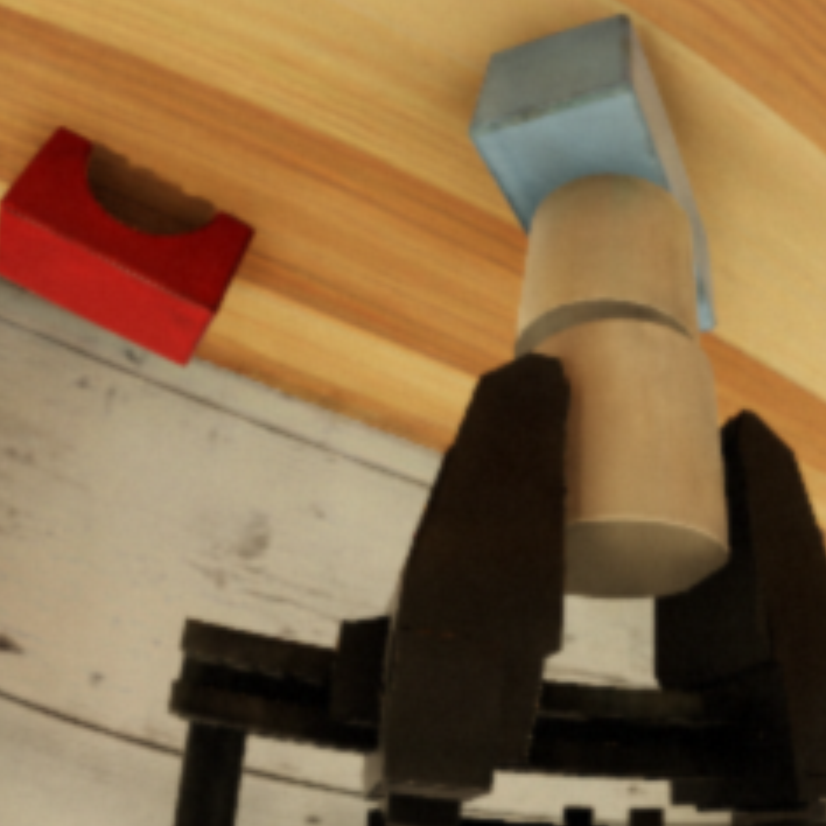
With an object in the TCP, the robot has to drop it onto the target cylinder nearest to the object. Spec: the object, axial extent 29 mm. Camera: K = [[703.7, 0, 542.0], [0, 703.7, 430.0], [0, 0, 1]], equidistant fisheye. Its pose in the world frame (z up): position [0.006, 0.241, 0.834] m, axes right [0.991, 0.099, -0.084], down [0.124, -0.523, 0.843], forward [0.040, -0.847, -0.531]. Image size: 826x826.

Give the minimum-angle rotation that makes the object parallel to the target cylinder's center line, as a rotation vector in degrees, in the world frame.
[0, -2, 0]
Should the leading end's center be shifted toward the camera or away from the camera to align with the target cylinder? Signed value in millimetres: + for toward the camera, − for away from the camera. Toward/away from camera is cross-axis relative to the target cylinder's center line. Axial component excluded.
-0.3
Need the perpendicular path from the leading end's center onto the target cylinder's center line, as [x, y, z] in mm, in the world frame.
[-1.7, -0.6, 0.0]
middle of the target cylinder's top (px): (606, 363)
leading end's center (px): (618, 379)
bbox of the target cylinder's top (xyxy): [513, 299, 699, 415]
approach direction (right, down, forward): [0.08, -0.84, 0.53]
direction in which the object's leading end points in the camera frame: [0.05, -0.85, 0.53]
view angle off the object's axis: 53.9°
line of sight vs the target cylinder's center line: 52.2°
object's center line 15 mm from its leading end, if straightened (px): (615, 467)
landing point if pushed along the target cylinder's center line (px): (618, 362)
